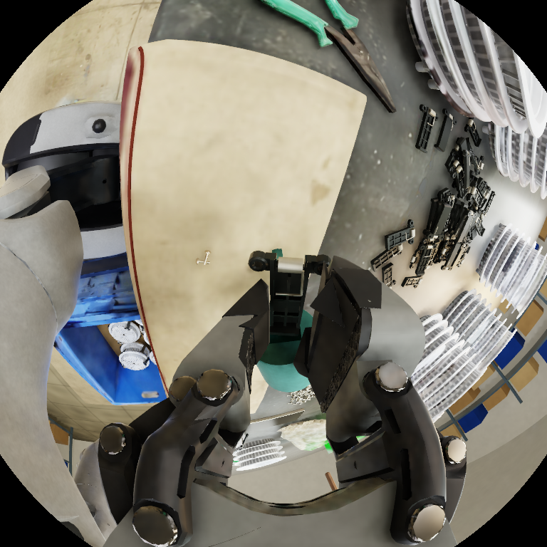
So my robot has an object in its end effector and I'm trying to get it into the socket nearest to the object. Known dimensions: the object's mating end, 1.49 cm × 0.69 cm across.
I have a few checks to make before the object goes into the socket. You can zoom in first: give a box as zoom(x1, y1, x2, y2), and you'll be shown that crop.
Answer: zoom(200, 230, 320, 350)
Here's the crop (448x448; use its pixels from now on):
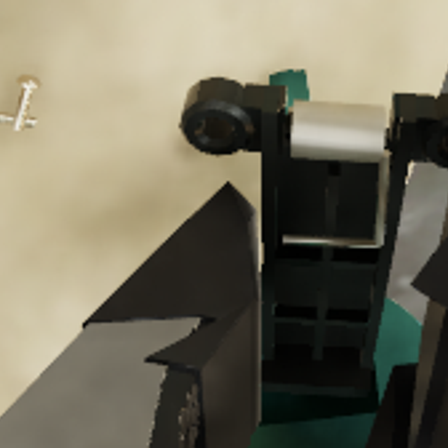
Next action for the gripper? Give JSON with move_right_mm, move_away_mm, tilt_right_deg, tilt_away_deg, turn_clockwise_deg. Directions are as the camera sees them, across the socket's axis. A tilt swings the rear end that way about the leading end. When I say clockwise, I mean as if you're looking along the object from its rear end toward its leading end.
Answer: {"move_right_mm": -1.8, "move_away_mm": 1.1, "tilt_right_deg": -9, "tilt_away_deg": 6, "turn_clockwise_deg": -6}
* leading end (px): [315, 373]
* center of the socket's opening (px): [305, 384]
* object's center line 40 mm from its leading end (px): [334, 172]
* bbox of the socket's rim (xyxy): [234, 341, 380, 428]
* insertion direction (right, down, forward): [0.17, 0.75, 0.64]
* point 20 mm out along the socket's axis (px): [282, 295]
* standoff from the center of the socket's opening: 3.7 mm
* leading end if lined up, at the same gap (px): [301, 370]
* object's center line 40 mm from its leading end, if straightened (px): [265, 155]
